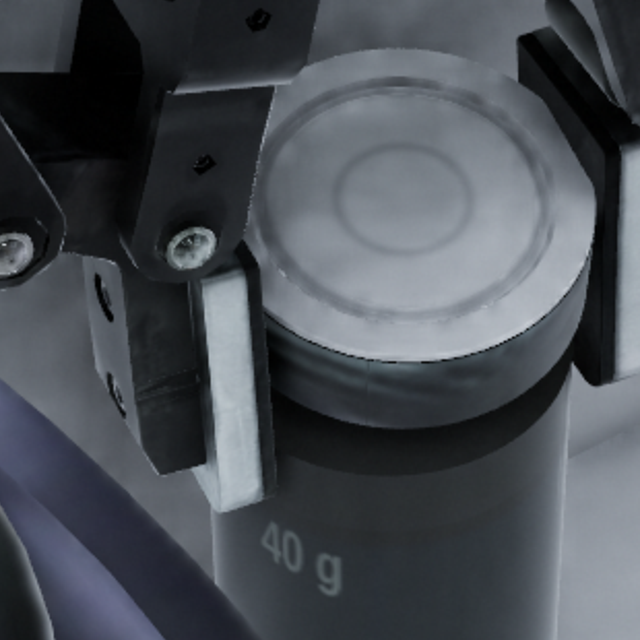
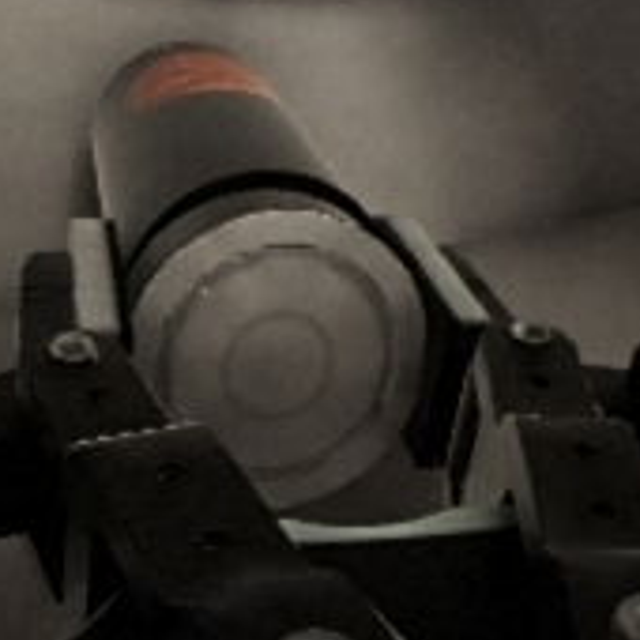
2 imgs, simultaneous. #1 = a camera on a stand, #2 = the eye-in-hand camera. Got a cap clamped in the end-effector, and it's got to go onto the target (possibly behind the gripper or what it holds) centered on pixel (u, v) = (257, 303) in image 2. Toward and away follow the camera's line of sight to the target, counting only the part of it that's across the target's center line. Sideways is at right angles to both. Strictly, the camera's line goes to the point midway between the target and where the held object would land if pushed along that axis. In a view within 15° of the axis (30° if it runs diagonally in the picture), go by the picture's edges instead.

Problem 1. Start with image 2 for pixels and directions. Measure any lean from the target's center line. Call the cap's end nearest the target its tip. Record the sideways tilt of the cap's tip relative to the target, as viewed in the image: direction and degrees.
Left, 4°
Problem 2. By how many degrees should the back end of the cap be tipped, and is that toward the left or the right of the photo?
4°, toward the left.
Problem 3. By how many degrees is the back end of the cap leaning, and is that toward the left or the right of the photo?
4°, toward the right.
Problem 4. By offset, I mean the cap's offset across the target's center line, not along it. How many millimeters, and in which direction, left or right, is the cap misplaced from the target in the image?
1.7 mm, left
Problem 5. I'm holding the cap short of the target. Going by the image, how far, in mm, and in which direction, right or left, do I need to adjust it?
1.7 mm, right
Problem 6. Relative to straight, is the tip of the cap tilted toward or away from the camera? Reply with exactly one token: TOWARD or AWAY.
AWAY
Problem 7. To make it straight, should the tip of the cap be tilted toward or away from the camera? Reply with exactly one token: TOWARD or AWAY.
TOWARD
